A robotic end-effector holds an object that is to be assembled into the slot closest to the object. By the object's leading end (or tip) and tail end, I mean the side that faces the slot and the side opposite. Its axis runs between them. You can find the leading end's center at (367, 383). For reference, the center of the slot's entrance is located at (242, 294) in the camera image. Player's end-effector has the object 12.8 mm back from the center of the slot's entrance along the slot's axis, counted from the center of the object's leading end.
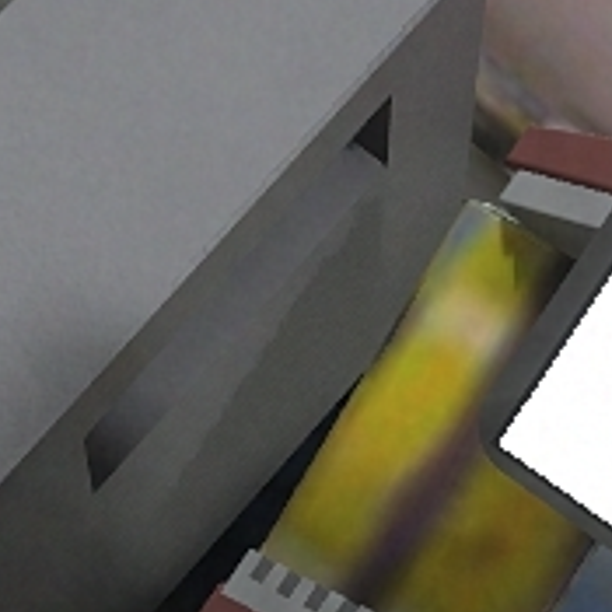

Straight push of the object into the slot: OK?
No. Tilt the object's tail end 6° toward the bottom of the picture and 4° toward the viewer, pivoting on its leading end. Roll it 24° clockwise, as seen from its tail end. Then guide it straight in.

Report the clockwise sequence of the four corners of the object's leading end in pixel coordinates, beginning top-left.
(468, 195), (485, 201), (270, 563), (245, 571)

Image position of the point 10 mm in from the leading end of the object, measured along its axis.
(473, 448)

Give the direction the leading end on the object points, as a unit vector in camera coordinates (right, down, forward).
[-0.84, -0.51, 0.22]

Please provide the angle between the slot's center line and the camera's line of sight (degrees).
75°

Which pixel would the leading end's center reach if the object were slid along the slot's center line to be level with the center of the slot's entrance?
(245, 291)
